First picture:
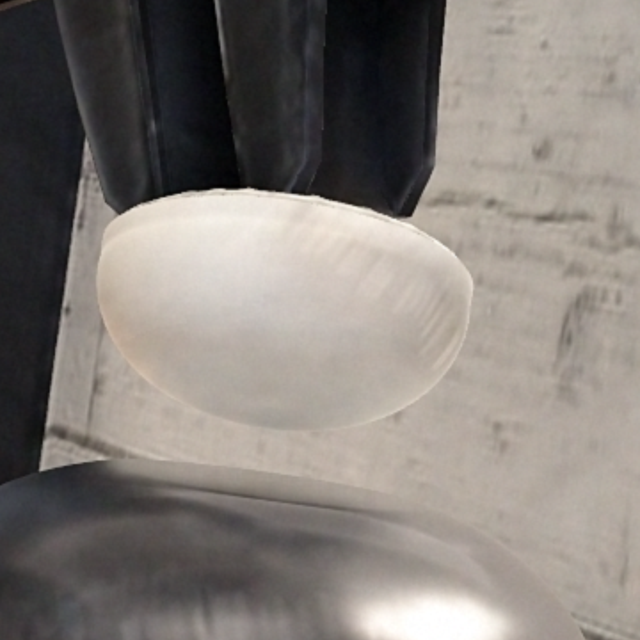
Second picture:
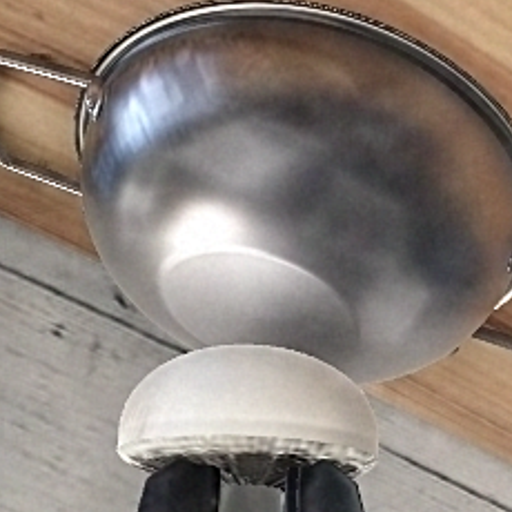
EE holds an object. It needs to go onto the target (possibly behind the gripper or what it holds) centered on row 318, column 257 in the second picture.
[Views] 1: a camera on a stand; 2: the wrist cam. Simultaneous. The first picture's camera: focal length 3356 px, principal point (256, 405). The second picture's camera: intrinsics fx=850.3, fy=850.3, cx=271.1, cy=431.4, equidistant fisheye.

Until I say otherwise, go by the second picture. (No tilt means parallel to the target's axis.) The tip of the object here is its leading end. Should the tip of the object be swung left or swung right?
It should be swung right.
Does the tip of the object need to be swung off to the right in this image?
Yes.
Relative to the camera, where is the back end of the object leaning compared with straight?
Away from the camera
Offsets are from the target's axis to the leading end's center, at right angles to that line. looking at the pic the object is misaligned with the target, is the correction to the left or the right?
to the left
